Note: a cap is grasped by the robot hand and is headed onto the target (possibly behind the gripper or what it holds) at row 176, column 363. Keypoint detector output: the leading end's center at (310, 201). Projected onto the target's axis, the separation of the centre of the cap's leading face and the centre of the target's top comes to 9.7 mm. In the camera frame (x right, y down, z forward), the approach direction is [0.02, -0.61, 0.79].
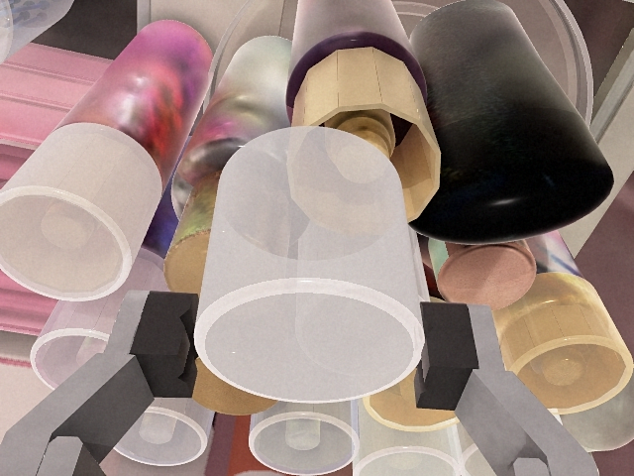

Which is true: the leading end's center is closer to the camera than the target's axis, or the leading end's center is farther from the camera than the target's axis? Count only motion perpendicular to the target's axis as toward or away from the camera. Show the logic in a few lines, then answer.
Leading end at (310, 201), target at (363, 176)
Gap along the axis ≈ 9.7 mm
Pushed straight on, it lands at (311, 181)
Its miss has a component of 4.6 px farther from the camera
Scale that way ≈ 3.08 px/mm
Offset = 4.6 / 3.08 = 1.5 mm
=> Farther

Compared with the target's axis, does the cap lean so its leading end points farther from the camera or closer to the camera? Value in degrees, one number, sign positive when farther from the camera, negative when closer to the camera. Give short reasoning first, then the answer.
If it were straight, the cap would be seen about 34° from end-on
It's seen about 44° from end-on
Its back end leans 44 - 34 = 10° farther from the camera, so its leading end points closer to the camera
=> -10

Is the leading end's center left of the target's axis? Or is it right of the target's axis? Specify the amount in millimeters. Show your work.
Leading end at (310, 201), target at (363, 176)
Gap along the axis ≈ 9.7 mm
Pushed straight on, it lands at (311, 181)
Its miss has a component of 52.5 px left
Scale that way ≈ 3.59 px/mm
Offset = 52.5 / 3.59 = 14.6 mm
=> 14.6 mm left
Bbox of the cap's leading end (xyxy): [218, 125, 401, 259]
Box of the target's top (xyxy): [286, 103, 441, 237]
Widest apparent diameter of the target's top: 155 px
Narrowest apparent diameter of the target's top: 132 px
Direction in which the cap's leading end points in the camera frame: [0.01, -0.74, 0.67]
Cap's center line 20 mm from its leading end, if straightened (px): (307, 248)
